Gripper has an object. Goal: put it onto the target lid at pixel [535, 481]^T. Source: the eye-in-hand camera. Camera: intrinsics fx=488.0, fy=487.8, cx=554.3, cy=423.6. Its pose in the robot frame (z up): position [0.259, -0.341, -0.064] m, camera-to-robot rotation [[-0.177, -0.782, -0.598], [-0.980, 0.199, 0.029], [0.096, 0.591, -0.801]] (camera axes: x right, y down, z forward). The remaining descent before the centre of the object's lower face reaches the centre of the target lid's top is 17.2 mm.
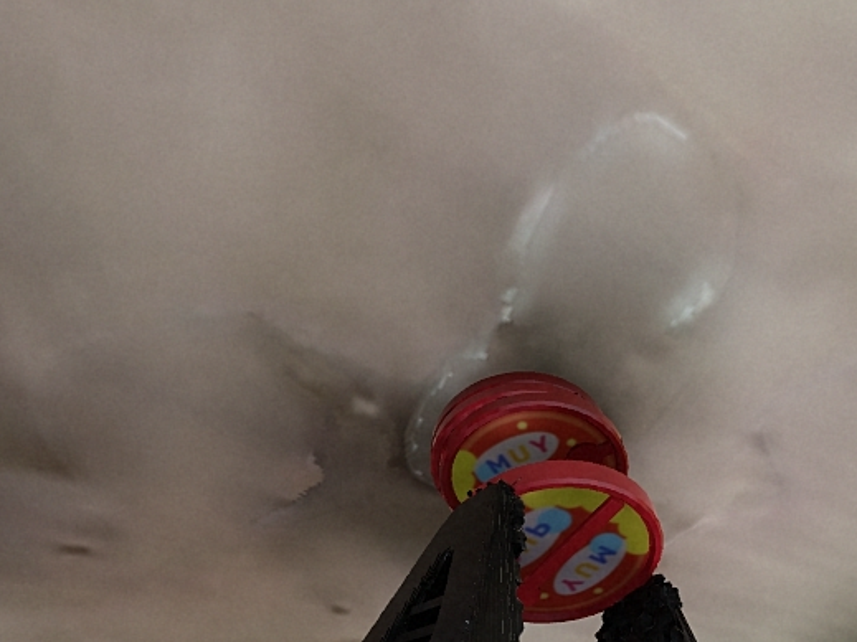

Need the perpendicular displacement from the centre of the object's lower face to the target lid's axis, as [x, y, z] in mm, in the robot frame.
[4.1, 2.7, 0.0]
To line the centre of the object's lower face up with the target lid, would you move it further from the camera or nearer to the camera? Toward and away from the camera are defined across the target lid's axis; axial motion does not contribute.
Nearer
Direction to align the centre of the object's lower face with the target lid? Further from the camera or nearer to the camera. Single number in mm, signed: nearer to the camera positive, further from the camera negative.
4
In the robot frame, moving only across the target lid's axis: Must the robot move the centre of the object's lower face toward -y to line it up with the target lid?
No
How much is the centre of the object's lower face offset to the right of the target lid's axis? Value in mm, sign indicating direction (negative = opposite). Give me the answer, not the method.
3
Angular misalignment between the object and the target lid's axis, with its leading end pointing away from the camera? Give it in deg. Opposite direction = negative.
1
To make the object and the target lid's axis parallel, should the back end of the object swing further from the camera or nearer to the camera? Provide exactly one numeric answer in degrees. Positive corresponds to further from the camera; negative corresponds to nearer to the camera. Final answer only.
1
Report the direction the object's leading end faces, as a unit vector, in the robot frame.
[-0.02, 0.00, -1.00]
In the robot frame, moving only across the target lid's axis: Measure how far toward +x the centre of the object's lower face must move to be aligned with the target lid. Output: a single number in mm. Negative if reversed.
4
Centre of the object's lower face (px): (554, 540)
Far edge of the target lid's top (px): (542, 543)
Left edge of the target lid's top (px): (439, 492)
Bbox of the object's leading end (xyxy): [448, 459, 656, 603]
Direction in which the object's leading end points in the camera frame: [-0.10, -0.58, 0.81]
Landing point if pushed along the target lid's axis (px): (548, 490)
